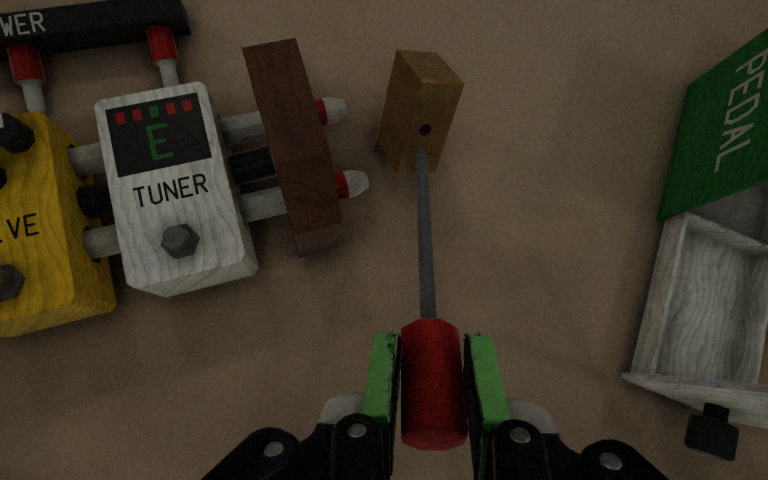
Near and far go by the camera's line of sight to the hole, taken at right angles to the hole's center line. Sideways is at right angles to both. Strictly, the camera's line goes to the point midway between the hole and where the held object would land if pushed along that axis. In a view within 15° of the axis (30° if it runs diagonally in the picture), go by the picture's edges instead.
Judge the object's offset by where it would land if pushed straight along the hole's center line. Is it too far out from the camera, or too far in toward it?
Too far out from the camera, 1.3 mm.

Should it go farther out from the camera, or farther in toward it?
Farther in toward the camera, 1.3 mm.

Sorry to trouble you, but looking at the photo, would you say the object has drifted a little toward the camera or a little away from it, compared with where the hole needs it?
away

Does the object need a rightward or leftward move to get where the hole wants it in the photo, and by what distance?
Rightward, 7.2 mm

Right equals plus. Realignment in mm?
7.2 mm

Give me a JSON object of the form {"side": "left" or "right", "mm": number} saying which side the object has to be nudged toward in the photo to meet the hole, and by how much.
{"side": "right", "mm": 7.2}

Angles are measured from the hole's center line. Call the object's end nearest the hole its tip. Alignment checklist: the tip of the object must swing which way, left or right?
left

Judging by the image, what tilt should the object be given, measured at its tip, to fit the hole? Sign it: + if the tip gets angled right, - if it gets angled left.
-18°
